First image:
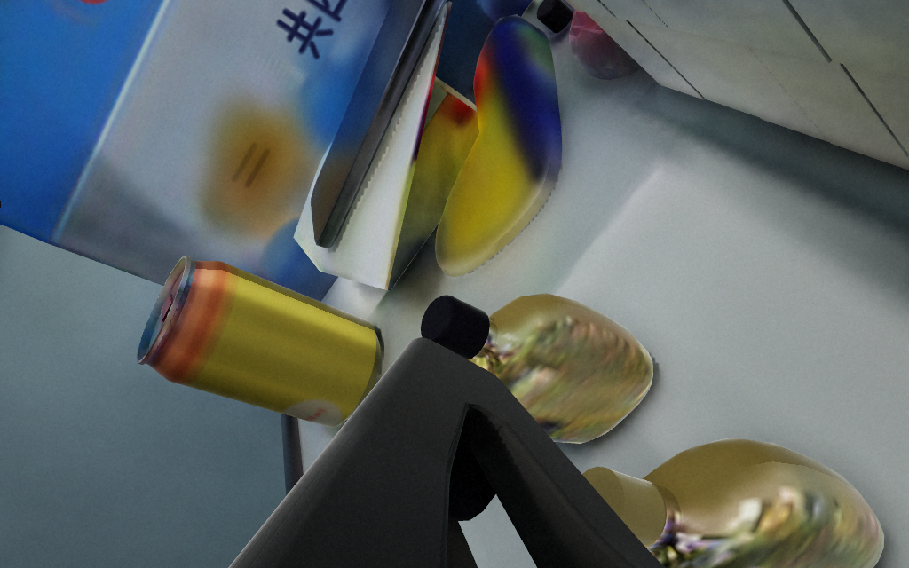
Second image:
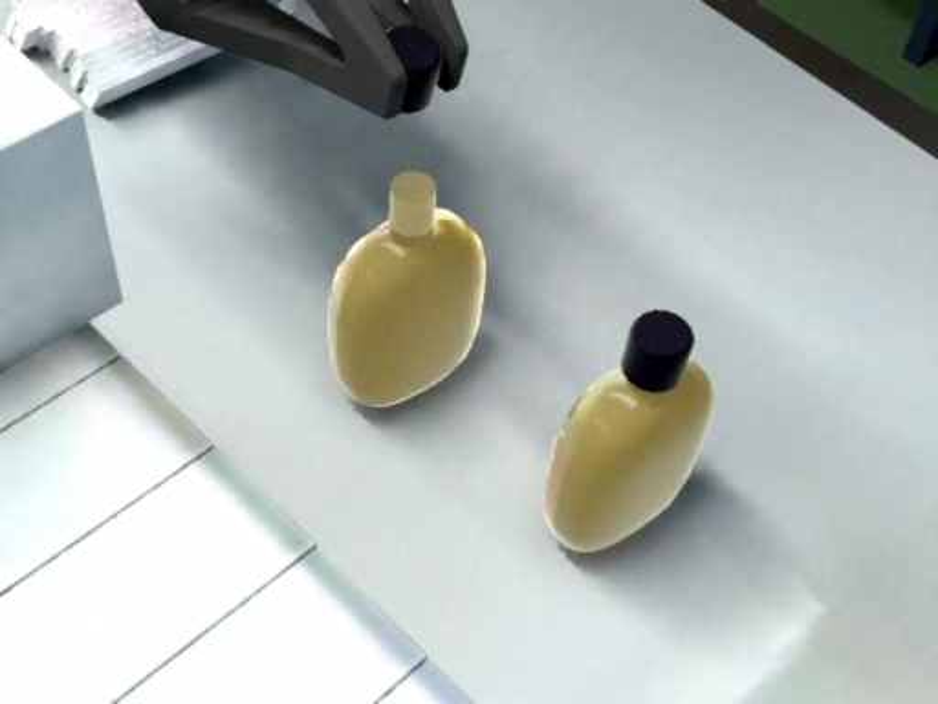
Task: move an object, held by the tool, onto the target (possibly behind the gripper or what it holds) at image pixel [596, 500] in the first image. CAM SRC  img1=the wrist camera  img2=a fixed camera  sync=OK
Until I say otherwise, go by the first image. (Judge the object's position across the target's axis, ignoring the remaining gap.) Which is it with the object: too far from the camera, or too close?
Too close to the camera, 4 mm.

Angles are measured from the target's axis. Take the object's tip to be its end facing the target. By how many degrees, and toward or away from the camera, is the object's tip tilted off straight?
8 degrees, toward the camera.

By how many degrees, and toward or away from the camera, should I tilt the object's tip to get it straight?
8 degrees, away from the camera.

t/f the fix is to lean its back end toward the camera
true

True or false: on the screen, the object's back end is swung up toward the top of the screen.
True

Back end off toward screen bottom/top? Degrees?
Toward screen top, 6°

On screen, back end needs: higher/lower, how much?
Lower, 6°
